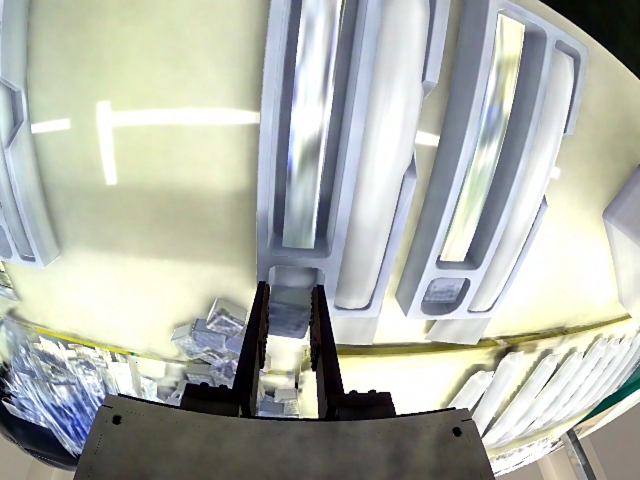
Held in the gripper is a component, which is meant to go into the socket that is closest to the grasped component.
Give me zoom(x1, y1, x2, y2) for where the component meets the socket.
zoom(230, 240, 360, 370)
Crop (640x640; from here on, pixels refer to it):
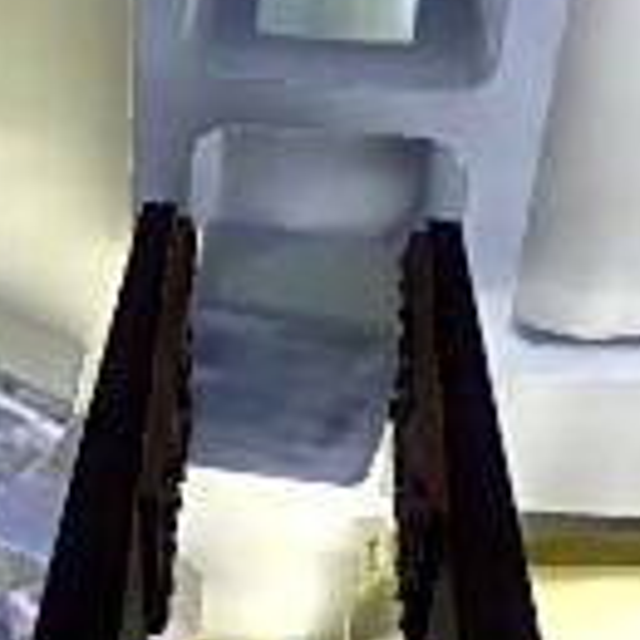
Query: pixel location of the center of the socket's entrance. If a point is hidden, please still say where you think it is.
(323, 235)
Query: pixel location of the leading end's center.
(288, 308)
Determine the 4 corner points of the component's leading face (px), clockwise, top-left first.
(203, 207), (415, 240), (364, 397), (174, 369)
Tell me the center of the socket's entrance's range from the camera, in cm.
20.8 cm
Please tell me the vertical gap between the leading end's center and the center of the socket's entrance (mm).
13
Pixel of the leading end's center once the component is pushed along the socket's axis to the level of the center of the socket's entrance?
(292, 245)
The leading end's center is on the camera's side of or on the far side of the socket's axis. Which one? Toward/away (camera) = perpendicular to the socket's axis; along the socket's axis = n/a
Far side
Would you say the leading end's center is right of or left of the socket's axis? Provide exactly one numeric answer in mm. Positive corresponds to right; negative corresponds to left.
-4
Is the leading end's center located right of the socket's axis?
No
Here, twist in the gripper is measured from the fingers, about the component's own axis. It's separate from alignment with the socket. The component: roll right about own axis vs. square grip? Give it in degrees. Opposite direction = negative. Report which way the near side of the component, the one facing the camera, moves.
7
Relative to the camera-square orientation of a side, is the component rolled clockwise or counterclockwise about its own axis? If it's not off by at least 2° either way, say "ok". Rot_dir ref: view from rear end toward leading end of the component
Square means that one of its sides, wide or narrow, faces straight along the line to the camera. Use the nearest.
Clockwise
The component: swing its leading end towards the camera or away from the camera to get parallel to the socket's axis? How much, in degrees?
3° away
